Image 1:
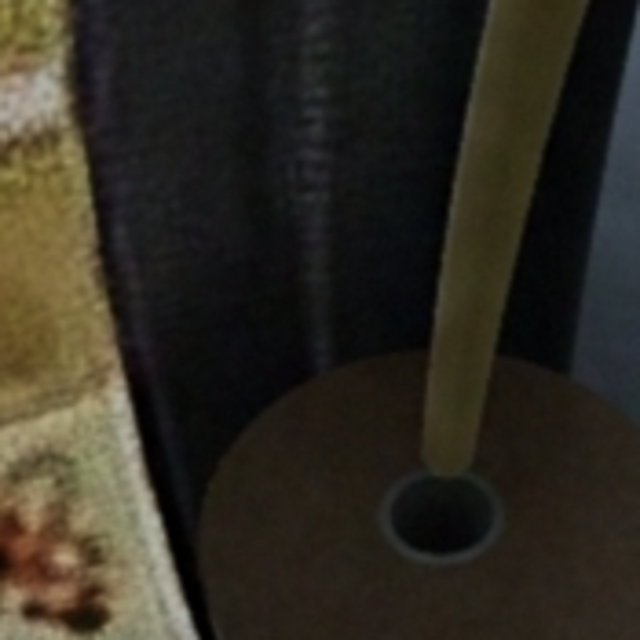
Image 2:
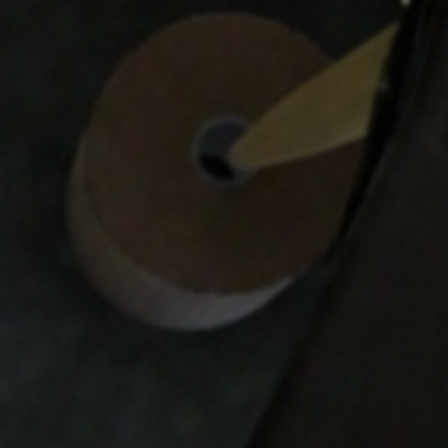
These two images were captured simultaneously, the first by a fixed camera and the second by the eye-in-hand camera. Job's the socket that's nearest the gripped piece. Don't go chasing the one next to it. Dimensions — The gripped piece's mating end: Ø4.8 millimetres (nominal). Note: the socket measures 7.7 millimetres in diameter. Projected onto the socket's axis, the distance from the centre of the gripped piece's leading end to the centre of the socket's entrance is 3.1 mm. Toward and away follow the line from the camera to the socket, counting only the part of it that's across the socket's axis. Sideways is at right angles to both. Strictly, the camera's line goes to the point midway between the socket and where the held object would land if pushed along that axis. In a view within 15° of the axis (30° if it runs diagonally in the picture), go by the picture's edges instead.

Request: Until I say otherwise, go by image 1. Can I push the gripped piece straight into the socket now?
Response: Not yet. Swing the gripped piece's upper end 6° left, pivoting on its bottom. Shift the gripped piece 2.0 mm to the near side. Then slide it straight in.
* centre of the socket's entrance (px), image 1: [442, 514]
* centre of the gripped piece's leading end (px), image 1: [445, 464]
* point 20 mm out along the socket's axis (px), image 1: [441, 290]
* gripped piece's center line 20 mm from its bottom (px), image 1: [484, 228]
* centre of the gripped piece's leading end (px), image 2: [242, 155]
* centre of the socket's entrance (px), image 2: [227, 150]
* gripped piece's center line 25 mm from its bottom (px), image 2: [259, 146]
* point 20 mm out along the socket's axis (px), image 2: [243, 126]
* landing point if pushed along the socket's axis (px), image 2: [239, 159]
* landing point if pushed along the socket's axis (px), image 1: [446, 493]

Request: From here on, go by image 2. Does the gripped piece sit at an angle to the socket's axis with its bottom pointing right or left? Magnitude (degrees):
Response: right, 1°
